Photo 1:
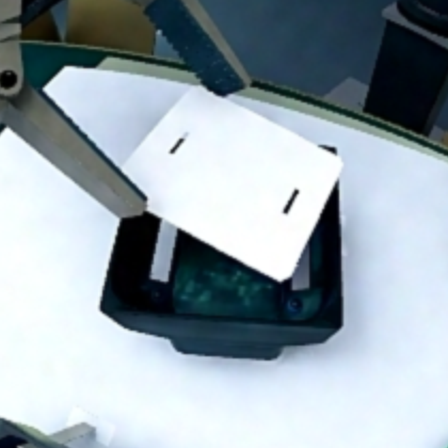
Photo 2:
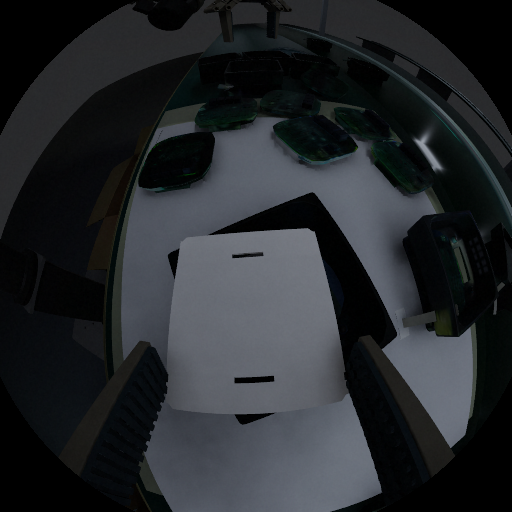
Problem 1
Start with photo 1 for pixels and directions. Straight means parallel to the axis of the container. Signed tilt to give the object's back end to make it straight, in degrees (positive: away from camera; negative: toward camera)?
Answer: +7°

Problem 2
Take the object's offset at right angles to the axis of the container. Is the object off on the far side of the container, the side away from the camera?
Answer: Yes

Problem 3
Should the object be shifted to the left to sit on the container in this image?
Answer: Yes

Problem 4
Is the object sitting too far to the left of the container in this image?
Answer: No

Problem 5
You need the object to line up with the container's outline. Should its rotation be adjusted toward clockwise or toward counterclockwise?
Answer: It should be adjusted toward counterclockwise.

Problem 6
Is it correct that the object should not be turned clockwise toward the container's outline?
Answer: Yes

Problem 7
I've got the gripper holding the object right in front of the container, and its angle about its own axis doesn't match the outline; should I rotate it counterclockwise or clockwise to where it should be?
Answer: Rotate it 22° counterclockwise.

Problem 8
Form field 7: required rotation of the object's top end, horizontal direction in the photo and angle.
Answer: Left, 11°

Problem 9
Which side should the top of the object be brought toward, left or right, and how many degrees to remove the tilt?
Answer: Left, 11°
